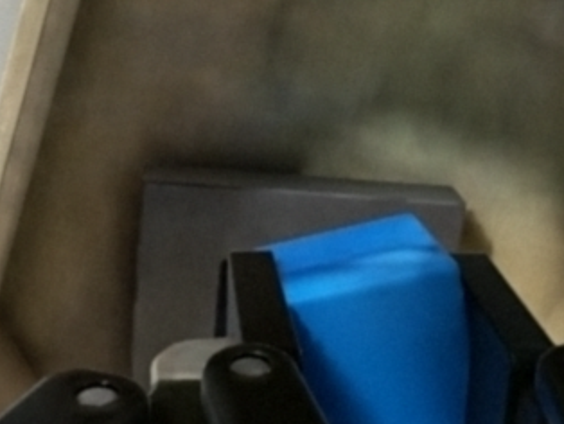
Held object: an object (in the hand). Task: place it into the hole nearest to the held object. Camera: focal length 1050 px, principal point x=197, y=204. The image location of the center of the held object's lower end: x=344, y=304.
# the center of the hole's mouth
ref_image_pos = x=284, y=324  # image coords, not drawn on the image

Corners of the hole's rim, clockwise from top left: x=220, y=257, x=361, y=267, x=346, y=388, x=210, y=379
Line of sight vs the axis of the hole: 24°
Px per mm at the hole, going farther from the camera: 4.3
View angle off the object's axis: 22°
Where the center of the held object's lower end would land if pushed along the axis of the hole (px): x=317, y=230
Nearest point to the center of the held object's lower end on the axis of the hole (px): x=302, y=416
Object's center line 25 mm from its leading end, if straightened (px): x=366, y=367
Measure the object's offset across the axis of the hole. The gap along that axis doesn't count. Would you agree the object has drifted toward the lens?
Yes
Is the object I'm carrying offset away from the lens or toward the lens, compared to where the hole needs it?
It's offset toward the lens.
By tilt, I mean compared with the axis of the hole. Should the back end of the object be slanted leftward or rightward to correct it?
It should be slanted leftward.
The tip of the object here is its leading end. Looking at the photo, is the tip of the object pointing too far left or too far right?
It's pointing too far left.
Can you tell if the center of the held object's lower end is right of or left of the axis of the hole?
Right
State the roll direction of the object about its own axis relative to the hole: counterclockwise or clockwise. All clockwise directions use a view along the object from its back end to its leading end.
Counterclockwise
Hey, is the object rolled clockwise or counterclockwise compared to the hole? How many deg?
Counterclockwise, 17°
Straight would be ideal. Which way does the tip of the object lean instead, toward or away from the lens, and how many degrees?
Away from the lens, 2°
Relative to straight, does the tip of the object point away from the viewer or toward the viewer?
away
